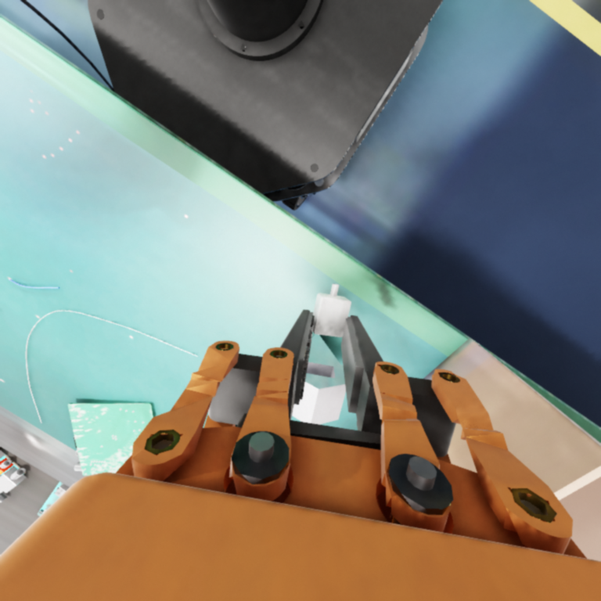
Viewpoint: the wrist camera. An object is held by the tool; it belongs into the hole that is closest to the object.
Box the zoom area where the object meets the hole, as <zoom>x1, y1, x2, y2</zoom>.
<zoom>210, 250, 390, 430</zoom>
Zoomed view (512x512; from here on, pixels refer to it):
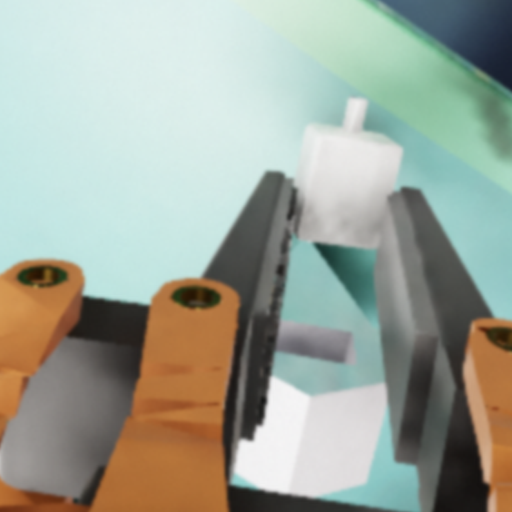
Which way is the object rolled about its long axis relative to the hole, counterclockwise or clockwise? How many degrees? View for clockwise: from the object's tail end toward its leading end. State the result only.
Counterclockwise, 13°
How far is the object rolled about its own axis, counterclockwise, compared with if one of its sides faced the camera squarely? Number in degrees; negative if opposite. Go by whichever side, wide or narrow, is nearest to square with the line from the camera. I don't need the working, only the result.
+20
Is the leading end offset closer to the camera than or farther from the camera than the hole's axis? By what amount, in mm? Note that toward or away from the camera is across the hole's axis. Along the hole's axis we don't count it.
Closer, 3.0 mm
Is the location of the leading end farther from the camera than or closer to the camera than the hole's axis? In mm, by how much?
Closer, 3.0 mm
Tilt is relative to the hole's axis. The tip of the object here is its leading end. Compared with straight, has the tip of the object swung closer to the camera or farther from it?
closer
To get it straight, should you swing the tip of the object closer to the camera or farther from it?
farther
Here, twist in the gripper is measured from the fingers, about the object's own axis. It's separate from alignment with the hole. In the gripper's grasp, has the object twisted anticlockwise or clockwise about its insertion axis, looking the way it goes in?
Anticlockwise
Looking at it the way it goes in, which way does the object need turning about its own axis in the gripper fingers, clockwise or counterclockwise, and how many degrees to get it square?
16° clockwise
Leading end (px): (330, 236)
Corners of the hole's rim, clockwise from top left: (263, 316), (352, 332), (357, 366), (260, 348)
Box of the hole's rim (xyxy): [260, 316, 357, 366]
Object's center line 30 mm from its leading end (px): (362, 101)
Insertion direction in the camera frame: [-0.17, 0.94, 0.30]
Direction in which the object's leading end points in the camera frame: [-0.20, 0.96, 0.22]
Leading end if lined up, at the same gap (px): (332, 231)
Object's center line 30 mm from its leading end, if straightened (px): (360, 103)
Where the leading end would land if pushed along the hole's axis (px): (306, 346)
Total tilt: 5°
